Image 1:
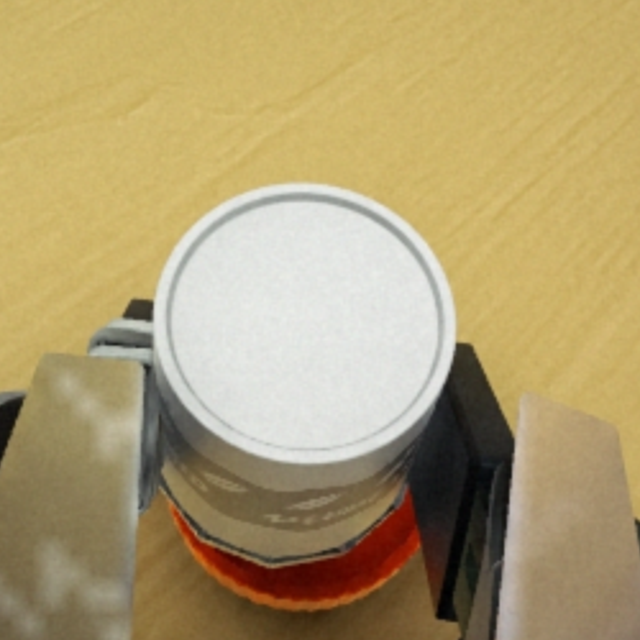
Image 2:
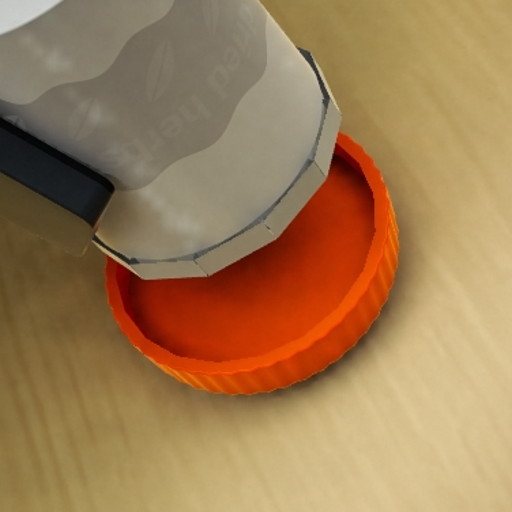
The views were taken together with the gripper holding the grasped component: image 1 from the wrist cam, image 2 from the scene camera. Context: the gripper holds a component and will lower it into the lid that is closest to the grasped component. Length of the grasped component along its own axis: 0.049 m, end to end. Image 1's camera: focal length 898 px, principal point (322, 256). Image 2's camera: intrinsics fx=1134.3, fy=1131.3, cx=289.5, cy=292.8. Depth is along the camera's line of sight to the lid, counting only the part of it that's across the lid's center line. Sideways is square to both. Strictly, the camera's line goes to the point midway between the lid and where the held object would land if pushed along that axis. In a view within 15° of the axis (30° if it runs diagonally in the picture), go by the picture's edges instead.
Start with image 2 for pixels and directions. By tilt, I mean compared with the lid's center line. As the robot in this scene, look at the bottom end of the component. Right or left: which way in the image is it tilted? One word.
right
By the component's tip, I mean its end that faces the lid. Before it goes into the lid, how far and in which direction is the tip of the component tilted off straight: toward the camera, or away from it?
7° toward the camera
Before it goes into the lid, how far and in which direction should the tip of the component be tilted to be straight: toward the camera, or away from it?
7° away from the camera
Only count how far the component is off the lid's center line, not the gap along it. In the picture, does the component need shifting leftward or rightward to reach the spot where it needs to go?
It needs shifting leftward.
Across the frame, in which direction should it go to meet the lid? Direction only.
left
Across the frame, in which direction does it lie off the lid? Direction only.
right
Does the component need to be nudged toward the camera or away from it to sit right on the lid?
Toward it
